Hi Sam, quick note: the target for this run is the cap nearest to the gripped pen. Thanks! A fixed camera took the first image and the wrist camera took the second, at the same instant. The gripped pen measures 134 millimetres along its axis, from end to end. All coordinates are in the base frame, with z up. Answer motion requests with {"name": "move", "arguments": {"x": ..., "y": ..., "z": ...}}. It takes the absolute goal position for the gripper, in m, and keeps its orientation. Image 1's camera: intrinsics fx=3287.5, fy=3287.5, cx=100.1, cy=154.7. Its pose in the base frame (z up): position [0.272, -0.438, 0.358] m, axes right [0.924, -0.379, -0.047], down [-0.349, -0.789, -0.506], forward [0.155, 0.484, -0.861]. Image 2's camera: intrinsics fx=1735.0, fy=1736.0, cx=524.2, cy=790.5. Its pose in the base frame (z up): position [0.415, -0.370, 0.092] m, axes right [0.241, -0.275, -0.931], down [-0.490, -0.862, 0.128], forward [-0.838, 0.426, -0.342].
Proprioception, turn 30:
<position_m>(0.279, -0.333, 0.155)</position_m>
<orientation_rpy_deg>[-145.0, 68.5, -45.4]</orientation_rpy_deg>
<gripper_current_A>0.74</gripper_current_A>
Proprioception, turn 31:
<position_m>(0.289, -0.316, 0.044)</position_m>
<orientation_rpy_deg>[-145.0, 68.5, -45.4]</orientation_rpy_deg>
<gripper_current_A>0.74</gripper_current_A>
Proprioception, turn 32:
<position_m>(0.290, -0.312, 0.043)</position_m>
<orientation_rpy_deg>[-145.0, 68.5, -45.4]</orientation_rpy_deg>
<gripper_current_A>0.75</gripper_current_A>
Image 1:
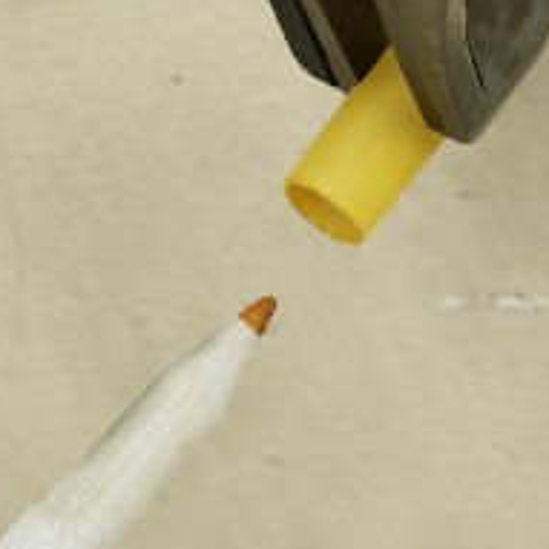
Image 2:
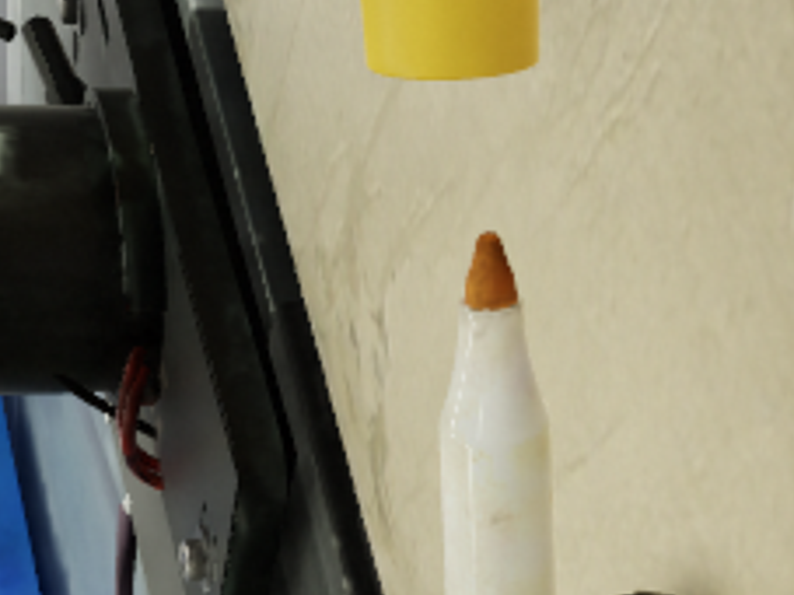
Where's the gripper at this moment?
(0.290, -0.312, 0.043)
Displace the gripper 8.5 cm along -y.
{"name": "move", "arguments": {"x": 0.290, "y": -0.397, "z": 0.043}}
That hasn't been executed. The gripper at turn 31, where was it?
(0.289, -0.316, 0.044)
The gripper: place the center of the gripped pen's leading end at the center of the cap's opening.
{"name": "move", "arguments": {"x": 0.298, "y": -0.306, "z": 0.046}}
